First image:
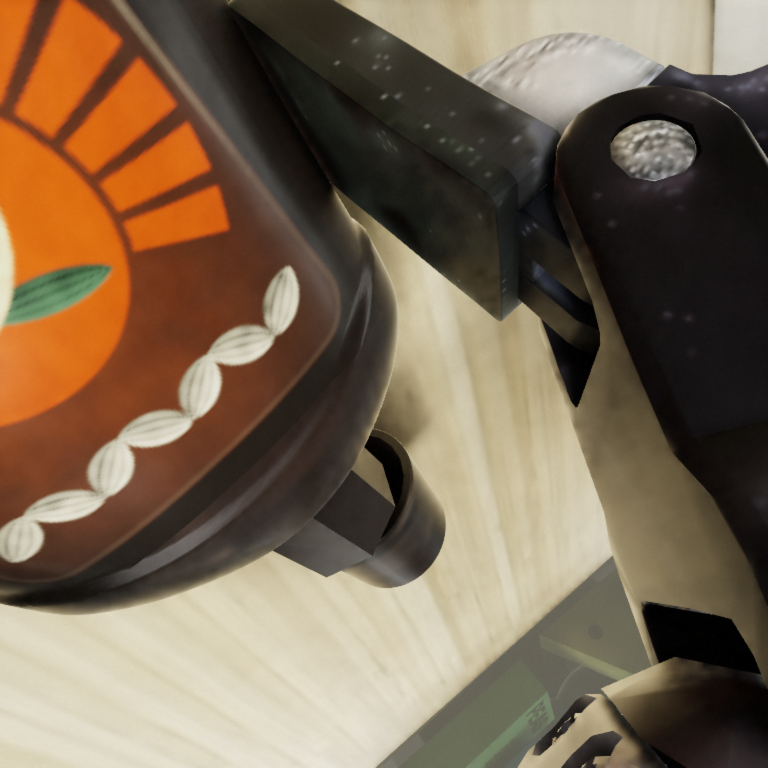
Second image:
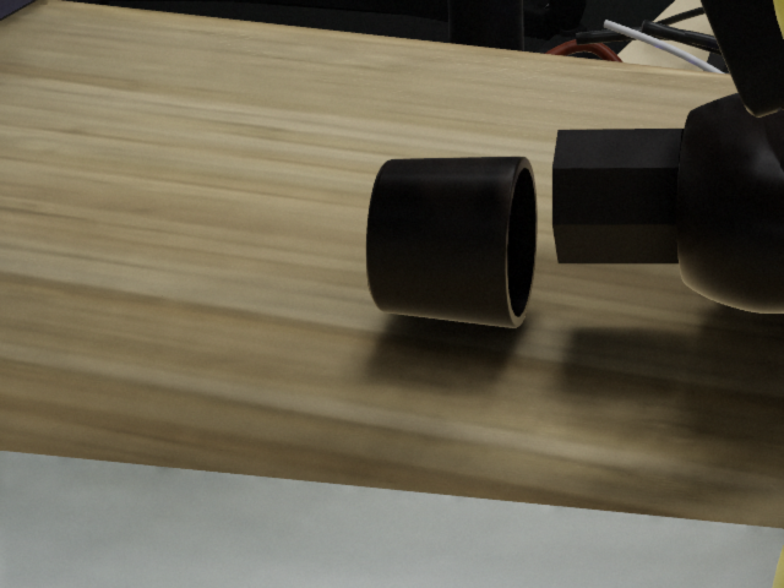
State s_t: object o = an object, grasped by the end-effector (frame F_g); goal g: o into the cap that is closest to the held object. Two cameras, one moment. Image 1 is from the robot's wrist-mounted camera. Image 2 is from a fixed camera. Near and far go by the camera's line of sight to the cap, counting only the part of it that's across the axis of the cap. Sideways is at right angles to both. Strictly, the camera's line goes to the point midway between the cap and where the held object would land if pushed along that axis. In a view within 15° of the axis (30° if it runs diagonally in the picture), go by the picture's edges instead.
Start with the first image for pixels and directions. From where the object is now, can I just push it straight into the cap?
Not yet. Swing the object's tail end 2.6 degrees toward the top of the picture, pivoting on its leading end. Shift the object 4.7 mm toward the top of the picture and 7.3 mm further from the camera. Then slide it straight in.
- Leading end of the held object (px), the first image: [336, 510]
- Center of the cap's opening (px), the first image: [346, 488]
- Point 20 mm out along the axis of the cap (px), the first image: [298, 445]
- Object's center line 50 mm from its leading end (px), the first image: [153, 383]
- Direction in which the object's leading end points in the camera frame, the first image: [0.43, 0.51, 0.74]
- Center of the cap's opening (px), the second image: [521, 242]
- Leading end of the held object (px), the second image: [562, 196]
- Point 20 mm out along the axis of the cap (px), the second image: [630, 248]
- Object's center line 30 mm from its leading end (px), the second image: [727, 195]
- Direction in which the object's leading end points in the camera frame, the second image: [-0.98, 0.00, 0.21]
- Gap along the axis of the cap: 7.0 mm
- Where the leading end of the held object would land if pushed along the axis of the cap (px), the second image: [524, 195]
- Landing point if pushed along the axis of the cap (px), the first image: [352, 523]
